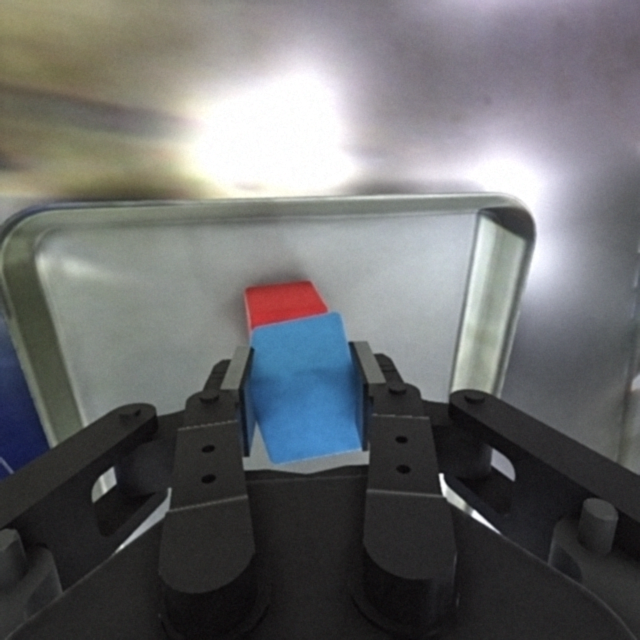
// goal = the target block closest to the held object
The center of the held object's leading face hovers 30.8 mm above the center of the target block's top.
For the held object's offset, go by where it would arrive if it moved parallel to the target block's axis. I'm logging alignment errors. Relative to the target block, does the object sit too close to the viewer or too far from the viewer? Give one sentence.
It sits too close to the viewer.

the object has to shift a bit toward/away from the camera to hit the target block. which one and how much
away, 13.0 mm

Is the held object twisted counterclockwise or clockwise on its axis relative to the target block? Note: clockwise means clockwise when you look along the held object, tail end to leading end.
Counterclockwise

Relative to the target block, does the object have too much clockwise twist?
No.

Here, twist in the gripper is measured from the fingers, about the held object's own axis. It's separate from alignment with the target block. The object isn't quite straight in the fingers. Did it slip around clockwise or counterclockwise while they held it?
It slipped around counterclockwise, 10 degrees.

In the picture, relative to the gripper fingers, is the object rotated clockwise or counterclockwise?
It's rotated counterclockwise.

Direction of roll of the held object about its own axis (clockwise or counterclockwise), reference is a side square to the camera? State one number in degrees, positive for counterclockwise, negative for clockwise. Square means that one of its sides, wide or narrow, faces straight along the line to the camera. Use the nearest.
10

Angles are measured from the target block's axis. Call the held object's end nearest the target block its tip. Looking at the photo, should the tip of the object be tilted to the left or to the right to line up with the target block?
To the left.

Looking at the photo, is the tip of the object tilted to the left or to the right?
To the right.
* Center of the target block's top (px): x=292, y=349
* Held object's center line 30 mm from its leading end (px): x=307, y=407
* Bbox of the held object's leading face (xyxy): [251, 308, 354, 403]
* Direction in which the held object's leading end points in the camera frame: [-0.05, -0.47, 0.88]
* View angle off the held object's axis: 33°
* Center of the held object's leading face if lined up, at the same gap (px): x=306, y=386
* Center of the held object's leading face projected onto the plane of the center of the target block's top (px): x=291, y=324
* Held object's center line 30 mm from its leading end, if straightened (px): x=324, y=404
